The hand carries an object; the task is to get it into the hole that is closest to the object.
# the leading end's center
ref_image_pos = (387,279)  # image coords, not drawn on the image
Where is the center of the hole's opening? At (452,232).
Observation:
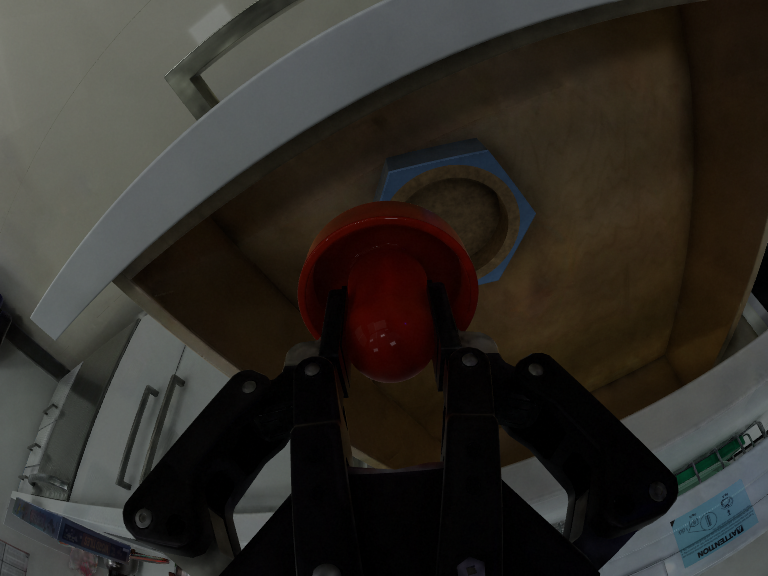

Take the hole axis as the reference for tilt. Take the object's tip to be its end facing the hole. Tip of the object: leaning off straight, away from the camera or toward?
Away
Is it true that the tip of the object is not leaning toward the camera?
Yes
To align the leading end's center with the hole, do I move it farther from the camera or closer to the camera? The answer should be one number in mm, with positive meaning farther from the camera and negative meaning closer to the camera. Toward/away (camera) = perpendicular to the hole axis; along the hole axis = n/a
27.4
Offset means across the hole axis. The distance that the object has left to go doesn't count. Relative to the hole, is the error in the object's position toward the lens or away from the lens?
Toward the lens
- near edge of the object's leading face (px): (361,203)
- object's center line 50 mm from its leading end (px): (391,354)
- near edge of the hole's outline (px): (440,179)
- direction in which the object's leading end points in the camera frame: [-0.02, -0.52, 0.85]
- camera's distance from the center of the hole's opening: 22.6 cm
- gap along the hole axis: 62.4 mm
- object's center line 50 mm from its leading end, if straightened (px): (397,370)
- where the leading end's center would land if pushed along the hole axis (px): (380,212)
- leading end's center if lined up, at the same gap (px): (478,300)
